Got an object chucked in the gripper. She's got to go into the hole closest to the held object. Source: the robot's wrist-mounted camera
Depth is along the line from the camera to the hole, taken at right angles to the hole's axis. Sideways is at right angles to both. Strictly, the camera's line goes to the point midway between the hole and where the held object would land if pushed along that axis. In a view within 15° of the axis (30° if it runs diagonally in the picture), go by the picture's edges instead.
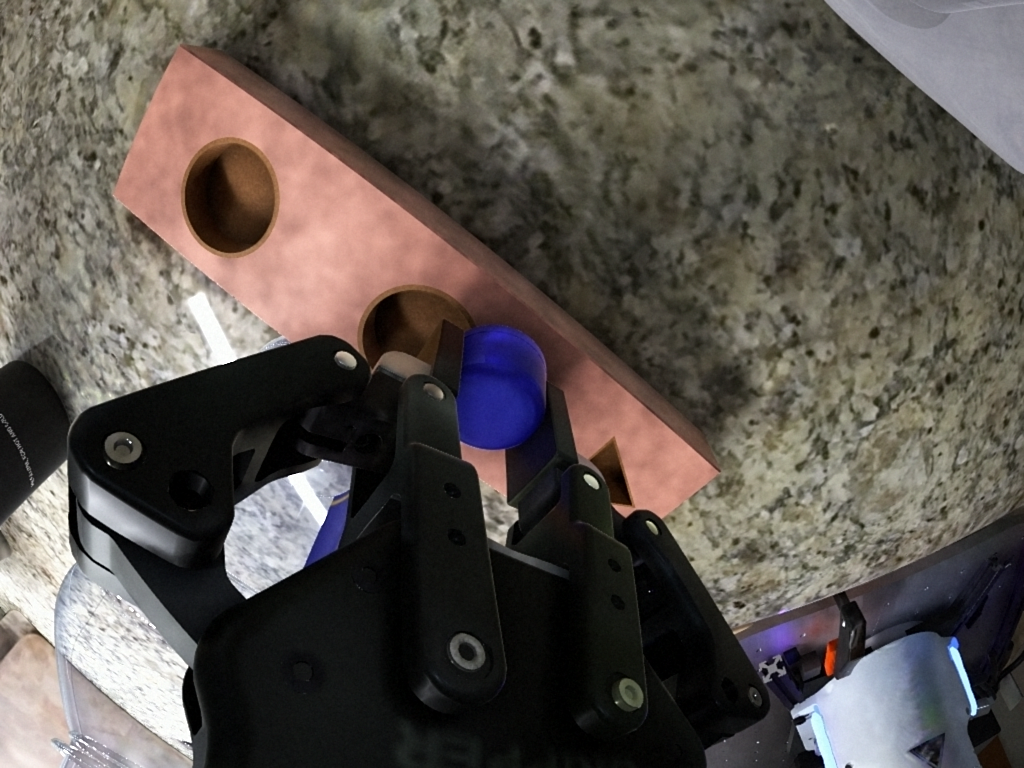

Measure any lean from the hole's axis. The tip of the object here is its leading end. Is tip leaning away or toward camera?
toward

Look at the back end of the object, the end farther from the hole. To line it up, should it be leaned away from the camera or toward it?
Toward it

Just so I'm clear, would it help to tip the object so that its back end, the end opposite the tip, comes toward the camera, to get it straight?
Yes

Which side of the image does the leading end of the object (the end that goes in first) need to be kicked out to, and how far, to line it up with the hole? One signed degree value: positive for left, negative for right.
-3°

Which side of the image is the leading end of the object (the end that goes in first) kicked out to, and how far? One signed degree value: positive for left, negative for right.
3°

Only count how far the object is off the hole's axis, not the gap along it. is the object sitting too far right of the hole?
yes

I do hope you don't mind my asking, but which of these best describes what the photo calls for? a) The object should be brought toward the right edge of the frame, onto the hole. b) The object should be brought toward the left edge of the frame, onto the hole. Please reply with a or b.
b

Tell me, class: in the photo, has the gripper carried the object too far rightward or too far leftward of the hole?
It has carried it too far rightward.
